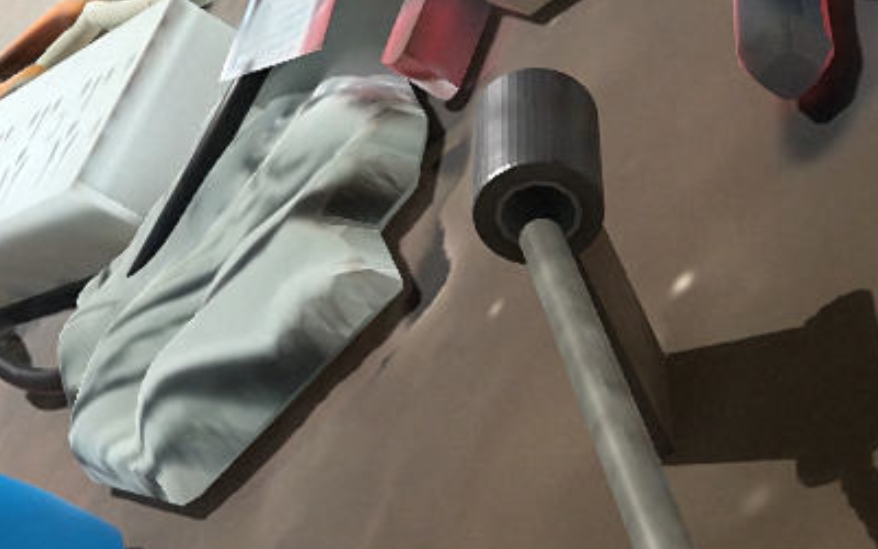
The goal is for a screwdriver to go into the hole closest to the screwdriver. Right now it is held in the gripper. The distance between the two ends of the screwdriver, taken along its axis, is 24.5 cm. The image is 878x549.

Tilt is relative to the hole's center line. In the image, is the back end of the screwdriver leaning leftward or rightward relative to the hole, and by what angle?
Rightward, 9°
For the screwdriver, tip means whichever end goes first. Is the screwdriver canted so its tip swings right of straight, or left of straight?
Left
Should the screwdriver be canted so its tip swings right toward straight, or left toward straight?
Right
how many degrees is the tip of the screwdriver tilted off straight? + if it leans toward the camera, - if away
-14°
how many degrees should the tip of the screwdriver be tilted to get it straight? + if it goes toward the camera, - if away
+14°
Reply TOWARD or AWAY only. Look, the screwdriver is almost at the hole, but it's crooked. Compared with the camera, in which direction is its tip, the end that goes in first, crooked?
AWAY
